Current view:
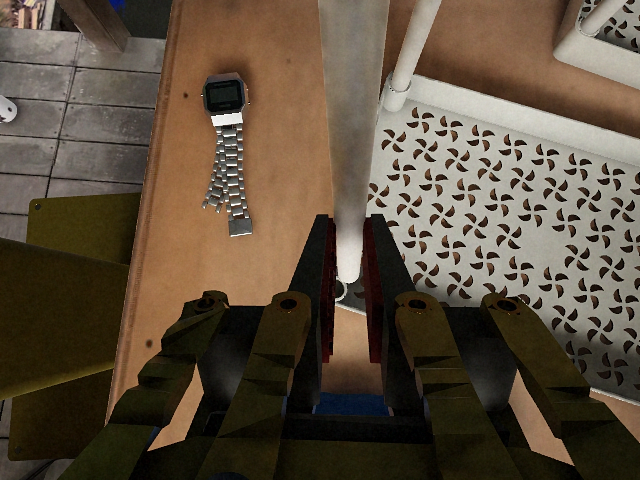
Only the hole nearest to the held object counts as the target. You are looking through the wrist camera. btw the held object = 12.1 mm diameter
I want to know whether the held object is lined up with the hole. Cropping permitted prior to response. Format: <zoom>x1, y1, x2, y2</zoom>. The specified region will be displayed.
<zoom>310, 220, 410, 320</zoom>
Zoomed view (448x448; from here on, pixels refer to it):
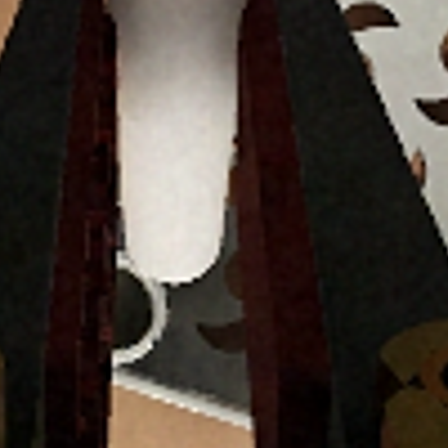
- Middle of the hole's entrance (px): x=110, y=305
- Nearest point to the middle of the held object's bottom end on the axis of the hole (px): x=116, y=297
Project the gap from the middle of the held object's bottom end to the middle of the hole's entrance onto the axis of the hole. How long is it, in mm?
Hard to tell when looking along the axis: probably 16 to 40 mm. A side view would help.
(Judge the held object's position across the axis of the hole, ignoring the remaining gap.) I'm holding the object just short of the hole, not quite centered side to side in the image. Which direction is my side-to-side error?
Rightward.
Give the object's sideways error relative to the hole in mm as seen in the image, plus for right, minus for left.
+7.3 mm
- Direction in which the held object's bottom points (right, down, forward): [0.07, 0.38, 0.92]
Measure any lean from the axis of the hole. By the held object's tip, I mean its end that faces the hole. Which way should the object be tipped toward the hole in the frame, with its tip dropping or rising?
rising
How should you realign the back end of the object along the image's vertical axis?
Tilt it down
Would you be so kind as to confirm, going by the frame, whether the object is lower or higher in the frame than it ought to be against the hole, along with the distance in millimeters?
Higher, 7.6 mm
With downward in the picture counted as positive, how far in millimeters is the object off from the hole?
-7.6 mm
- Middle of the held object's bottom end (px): x=173, y=237
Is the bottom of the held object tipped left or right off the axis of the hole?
Right
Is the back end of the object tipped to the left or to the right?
left
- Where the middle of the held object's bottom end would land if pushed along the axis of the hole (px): x=161, y=250
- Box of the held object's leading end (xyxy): [125, 191, 221, 283]
